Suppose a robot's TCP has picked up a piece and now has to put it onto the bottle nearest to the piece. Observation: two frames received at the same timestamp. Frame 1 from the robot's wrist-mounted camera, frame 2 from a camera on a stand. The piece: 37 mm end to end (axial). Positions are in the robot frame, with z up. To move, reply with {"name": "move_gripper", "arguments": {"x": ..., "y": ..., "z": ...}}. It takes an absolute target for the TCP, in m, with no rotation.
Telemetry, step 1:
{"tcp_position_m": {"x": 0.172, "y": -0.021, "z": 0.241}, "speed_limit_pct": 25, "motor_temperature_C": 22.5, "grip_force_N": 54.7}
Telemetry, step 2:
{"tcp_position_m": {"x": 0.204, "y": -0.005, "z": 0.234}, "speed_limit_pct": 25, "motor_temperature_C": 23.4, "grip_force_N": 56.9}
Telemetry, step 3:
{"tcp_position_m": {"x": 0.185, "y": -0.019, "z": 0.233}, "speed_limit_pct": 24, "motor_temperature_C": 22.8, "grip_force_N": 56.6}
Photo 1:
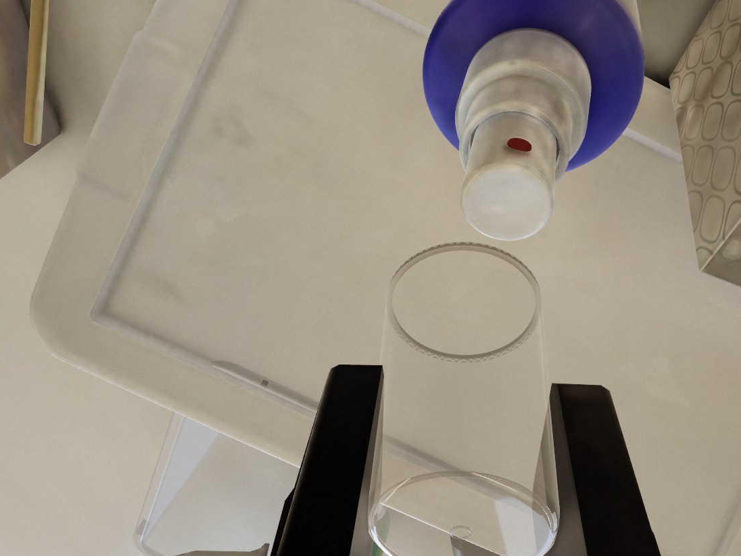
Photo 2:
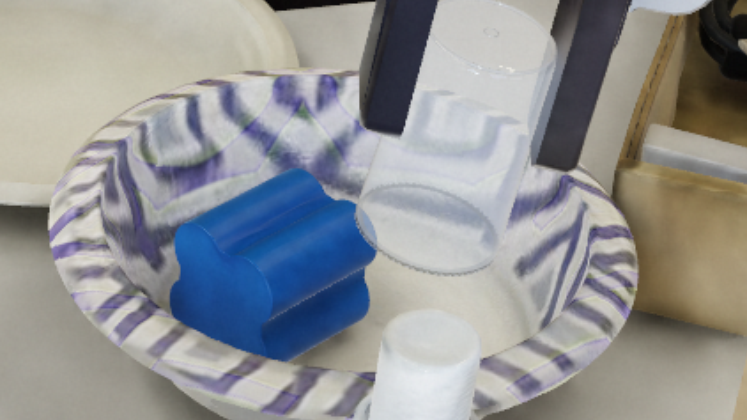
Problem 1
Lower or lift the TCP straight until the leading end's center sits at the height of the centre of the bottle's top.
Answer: {"name": "move_gripper", "arguments": {"x": 0.185, "y": -0.019, "z": 0.210}}
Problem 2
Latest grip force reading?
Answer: 56.6 N
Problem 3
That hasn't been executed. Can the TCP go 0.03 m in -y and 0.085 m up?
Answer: {"name": "move_gripper", "arguments": {"x": 0.185, "y": -0.049, "z": 0.318}}
